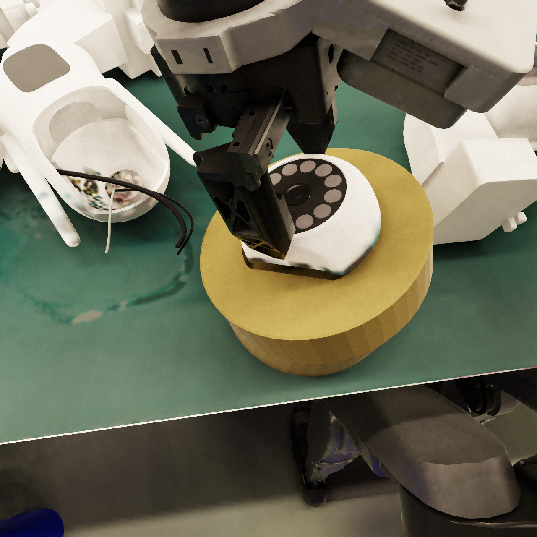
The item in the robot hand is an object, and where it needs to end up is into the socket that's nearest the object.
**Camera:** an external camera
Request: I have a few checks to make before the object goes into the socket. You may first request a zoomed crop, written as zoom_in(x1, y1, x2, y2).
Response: zoom_in(180, 80, 420, 320)
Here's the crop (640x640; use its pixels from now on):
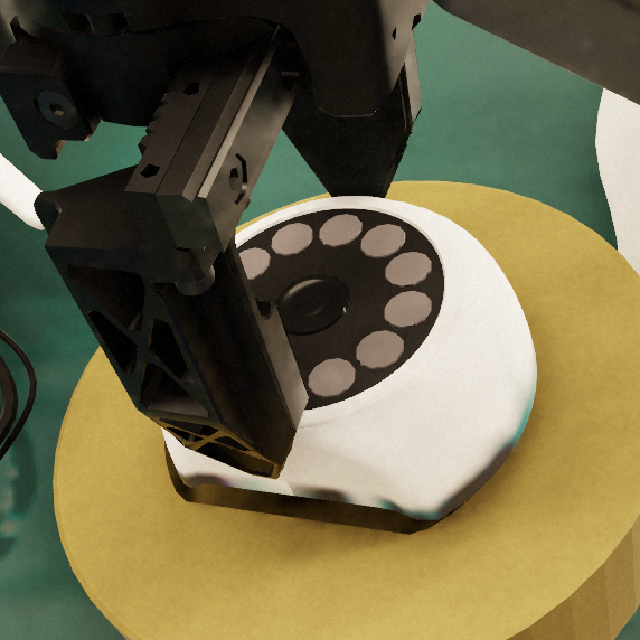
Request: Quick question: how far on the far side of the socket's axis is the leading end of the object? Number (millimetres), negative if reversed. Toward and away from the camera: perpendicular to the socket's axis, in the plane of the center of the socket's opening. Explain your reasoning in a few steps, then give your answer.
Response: Leading end at (345, 392), socket at (336, 399)
Gap along the axis ≈ 3.3 mm
Pushed straight in, it lands at (348, 401)
Its miss has a component of 6.6 px closer to the camera
Scale that way ≈ 3.38 px/mm
Offset = 6.6 / 3.38 = 2.0 mm
=> -2.0
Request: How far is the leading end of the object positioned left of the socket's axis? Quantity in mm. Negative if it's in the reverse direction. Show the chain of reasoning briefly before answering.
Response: Leading end at (345, 392), socket at (336, 399)
Gap along the axis ≈ 3.3 mm
Pushed straight in, it lands at (348, 401)
Its miss has a component of 10.4 px right
Scale that way ≈ 4.5 px/mm
Offset = 10.4 / 4.5 = 2.3 mm
=> -2.3
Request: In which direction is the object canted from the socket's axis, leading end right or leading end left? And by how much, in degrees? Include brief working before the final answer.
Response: Leading end at (345, 392)
20 mm back along its center line: (322, 333)
If it were straight, that would be at (322, 332)
The difference has a component of 0.7 px left
At about 4.9 px/mm, that's 0.7 / 4.9 = 0.1 mm
Its rear end leans asin(0.1 / 20) = 0° that way
=> 0°
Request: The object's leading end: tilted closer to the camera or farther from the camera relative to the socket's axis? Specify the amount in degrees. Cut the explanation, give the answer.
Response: Farther, 1°
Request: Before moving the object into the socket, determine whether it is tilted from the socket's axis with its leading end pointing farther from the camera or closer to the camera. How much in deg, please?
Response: Farther, 1°
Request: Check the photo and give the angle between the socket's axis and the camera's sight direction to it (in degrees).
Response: 41°
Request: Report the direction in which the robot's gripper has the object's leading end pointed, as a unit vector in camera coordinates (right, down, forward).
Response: [0.32, 0.52, 0.79]
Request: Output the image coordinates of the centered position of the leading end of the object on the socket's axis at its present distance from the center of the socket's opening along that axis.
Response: (333, 389)
